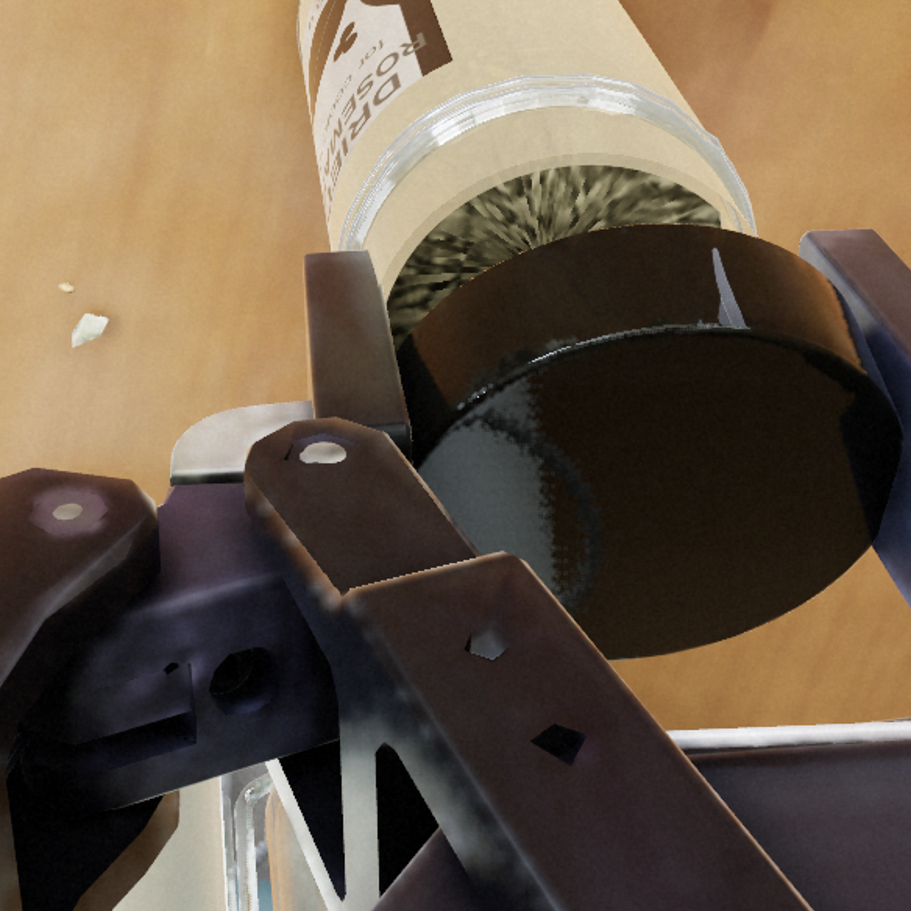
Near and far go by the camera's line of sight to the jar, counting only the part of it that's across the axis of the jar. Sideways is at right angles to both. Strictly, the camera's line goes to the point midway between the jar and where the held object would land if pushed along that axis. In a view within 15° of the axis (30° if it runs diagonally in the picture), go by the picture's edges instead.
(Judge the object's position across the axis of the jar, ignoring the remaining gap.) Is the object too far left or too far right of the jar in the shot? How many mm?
Right, 1.7 mm
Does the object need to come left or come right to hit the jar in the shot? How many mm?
Left, 1.7 mm
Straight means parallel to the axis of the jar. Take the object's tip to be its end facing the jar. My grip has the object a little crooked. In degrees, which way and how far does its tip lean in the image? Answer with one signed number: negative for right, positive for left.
-4.7°
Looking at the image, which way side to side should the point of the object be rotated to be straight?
Left
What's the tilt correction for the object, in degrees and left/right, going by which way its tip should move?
4.7° left
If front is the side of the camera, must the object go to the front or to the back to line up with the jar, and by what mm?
To the front, 3.3 mm.
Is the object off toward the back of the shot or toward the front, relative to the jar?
Toward the back
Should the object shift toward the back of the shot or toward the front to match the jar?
Toward the front
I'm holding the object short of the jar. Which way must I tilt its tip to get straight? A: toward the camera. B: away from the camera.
B
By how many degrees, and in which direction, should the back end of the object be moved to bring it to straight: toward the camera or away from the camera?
13.6°, toward the camera
